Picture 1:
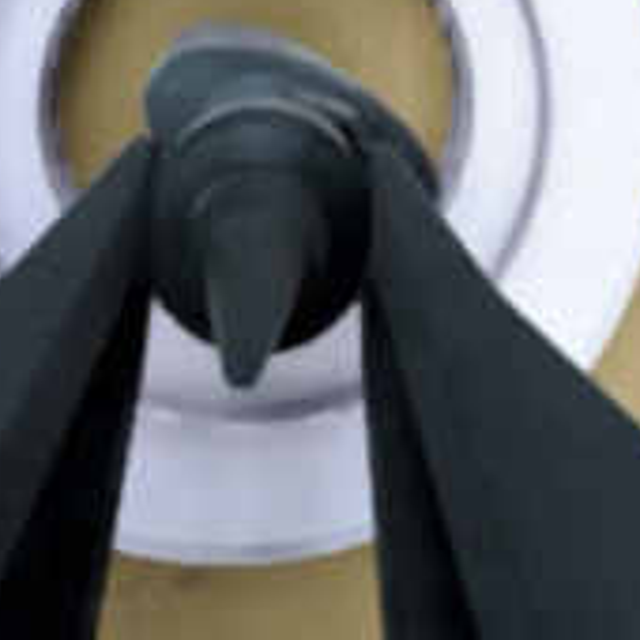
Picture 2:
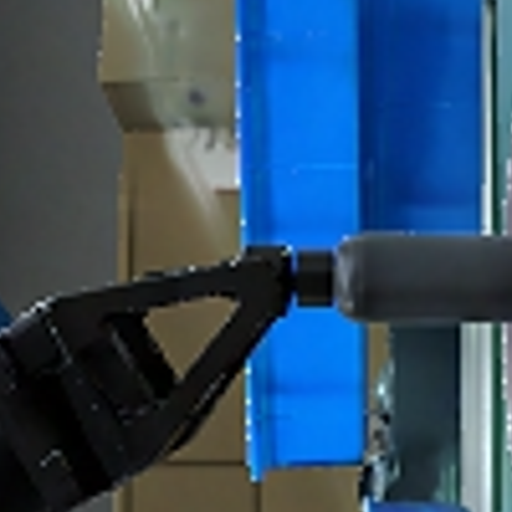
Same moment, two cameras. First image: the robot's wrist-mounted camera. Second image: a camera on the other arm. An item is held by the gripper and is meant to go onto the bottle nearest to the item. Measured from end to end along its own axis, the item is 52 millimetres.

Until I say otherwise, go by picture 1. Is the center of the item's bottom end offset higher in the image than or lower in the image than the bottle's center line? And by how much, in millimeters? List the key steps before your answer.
Leading end at (261,202), bottle at (311,183)
Gap along the axis ≈ 3.4 mm
Pushed straight on, it lands at (259,195)
Its miss has a component of 10.6 px toward the bottom of the picture
Scale that way ≈ 7.87 px/mm
Offset = 10.6 / 7.87 = 1.3 mm
Final answer: Lower, 1.3 mm

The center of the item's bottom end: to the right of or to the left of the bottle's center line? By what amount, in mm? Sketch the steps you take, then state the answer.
Leading end at (261,202), bottle at (311,183)
Gap along the axis ≈ 3.4 mm
Pushed straight on, it lands at (259,195)
Its miss has a component of 51.4 px to the left
Scale that way ≈ 7.61 px/mm
Offset = 51.4 / 7.61 = 6.8 mm
Final answer: Left, 6.8 mm

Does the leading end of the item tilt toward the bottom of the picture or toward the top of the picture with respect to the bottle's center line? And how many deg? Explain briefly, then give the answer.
Leading end at (261,202)
50 mm back along its center line: (243,357)
If it were straight, that would be at (310,395)
The difference has a component of 39.5 px toward the top of the picture
At about 15.32 px/mm, that's 39.5 / 15.32 = 2.6 mm
Its rear end leans asin(2.6 / 50) = 3° that way, so its leading end points toward the bottom of the picture
Final answer: Down, 3°

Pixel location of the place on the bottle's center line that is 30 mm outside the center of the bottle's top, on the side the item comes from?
(349,258)

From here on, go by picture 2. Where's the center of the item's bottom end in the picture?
(287,281)

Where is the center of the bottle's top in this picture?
(295,277)

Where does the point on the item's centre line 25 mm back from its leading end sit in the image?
(218,278)

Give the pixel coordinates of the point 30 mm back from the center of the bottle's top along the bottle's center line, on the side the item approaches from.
(210,278)

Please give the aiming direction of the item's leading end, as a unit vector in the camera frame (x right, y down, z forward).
[0.99, 0.07, -0.09]

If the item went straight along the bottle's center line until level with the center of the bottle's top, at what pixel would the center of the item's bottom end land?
(296,281)

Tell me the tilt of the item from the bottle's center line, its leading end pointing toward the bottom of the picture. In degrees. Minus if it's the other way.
+3
